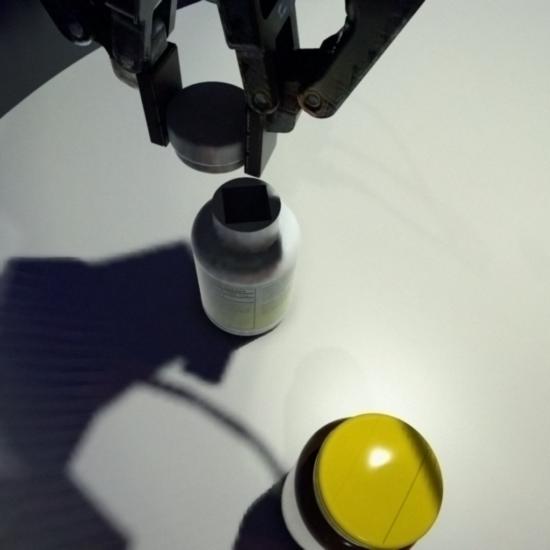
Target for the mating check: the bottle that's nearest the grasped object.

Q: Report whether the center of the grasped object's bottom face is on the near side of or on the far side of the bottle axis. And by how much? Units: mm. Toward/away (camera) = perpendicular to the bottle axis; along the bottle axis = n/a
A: 19.4 mm to the far side
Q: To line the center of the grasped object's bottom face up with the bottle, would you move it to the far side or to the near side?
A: near side
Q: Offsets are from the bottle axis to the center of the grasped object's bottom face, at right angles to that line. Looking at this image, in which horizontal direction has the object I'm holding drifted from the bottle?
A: To the left.
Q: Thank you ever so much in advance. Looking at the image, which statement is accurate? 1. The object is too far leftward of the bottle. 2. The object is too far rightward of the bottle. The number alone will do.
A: 1
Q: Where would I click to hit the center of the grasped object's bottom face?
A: [215, 142]
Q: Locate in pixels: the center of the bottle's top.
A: [246, 203]
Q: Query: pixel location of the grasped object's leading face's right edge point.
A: [256, 142]
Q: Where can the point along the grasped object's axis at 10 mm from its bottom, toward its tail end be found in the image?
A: [214, 125]
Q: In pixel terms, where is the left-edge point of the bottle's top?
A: [211, 204]
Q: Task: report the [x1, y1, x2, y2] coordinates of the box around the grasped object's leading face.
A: [173, 114, 256, 173]
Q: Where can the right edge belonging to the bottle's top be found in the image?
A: [281, 202]
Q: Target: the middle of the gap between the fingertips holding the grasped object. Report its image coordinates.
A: [214, 146]
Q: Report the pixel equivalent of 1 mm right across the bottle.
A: 2.2
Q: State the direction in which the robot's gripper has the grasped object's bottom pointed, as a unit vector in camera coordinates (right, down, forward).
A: [-0.07, 0.50, 0.86]
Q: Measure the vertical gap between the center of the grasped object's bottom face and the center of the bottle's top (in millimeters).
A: 19.1
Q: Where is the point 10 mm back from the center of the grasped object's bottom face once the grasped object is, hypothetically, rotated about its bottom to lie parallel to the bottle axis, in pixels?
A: [213, 125]
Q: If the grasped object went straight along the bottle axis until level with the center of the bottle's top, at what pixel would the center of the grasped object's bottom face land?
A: [217, 172]
